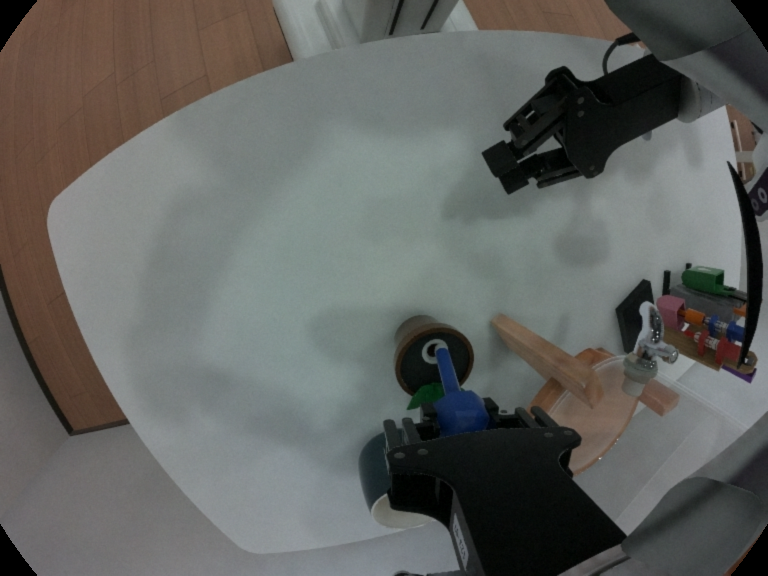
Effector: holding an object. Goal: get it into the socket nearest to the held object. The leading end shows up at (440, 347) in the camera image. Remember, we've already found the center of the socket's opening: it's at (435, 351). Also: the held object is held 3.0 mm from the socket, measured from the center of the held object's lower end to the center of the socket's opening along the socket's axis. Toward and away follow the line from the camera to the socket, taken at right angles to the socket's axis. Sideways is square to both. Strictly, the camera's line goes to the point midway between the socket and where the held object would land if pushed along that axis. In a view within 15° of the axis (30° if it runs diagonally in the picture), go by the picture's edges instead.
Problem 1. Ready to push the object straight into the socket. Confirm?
Not yet. Tilt the object's back end 12° right and 6° to the near side, pivoting on its leading end. Move the object 5.2 mm left and 2.0 mm to the far side. Then push it straight in.
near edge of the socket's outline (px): (430, 345)
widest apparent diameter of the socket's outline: 19 px
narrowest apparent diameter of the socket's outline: 16 px
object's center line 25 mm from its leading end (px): (446, 367)
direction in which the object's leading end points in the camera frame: [-0.02, -0.43, 0.90]
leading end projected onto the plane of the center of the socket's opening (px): (439, 346)
